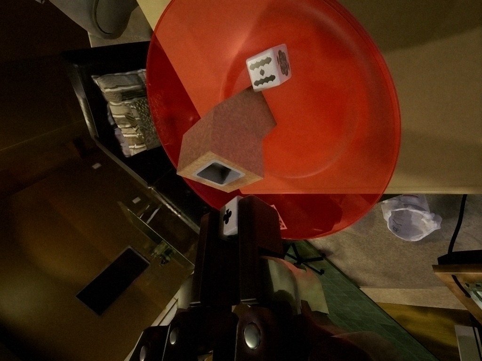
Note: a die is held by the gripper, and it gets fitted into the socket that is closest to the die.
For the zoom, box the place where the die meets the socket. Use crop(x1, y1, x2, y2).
crop(180, 90, 340, 250)
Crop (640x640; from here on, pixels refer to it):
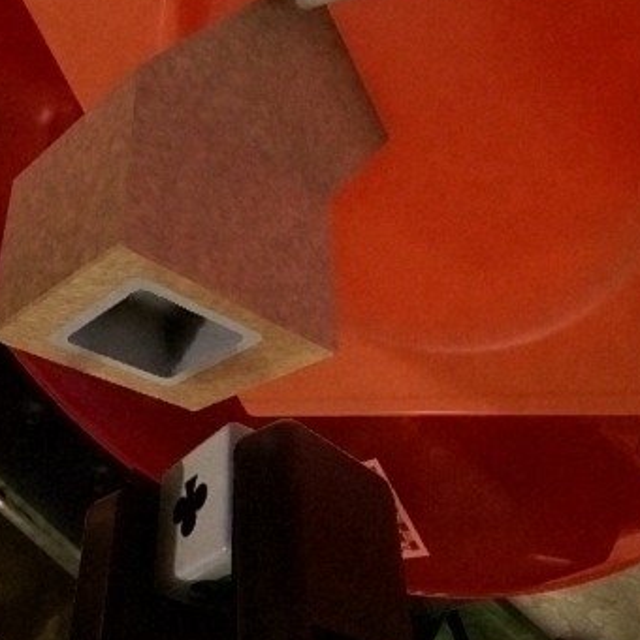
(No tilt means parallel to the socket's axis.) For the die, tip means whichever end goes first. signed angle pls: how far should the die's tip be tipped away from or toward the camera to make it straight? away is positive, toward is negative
-12.1°
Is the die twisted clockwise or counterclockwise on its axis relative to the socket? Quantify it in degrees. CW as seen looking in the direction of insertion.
6.3 degrees counterclockwise
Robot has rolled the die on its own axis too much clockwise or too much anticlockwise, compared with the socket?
anticlockwise
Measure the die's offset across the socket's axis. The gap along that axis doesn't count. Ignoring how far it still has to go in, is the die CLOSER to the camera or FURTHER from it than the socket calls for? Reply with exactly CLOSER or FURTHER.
FURTHER
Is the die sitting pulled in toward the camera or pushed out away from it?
Pushed out away from the camera, 4 mm.
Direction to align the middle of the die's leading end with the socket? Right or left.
left
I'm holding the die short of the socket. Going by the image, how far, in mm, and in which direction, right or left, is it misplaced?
12 mm, right
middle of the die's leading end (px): (245, 466)
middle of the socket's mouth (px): (155, 339)
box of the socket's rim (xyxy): [58, 287, 252, 379]
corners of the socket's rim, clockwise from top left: (58, 338), (141, 287), (252, 339), (166, 379)
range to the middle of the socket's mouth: 9.3 cm
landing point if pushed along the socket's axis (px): (245, 355)
